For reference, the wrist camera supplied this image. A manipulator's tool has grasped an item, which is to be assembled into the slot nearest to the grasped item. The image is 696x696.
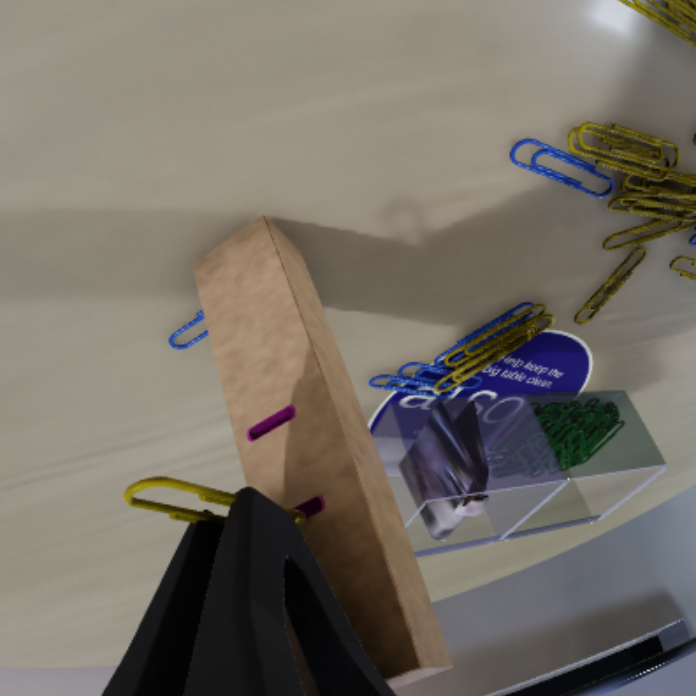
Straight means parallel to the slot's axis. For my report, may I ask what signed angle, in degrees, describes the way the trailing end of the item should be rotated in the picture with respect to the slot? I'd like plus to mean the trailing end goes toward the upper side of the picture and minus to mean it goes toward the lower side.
+5°

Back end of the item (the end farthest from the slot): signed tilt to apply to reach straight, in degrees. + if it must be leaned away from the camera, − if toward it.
2°

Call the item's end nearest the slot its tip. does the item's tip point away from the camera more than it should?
yes

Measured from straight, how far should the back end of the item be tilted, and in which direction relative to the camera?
2°, away from the camera

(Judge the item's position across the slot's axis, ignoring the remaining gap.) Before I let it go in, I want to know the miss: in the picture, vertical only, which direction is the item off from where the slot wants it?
Down

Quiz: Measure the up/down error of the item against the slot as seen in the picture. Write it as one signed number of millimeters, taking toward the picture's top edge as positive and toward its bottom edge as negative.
-3 mm
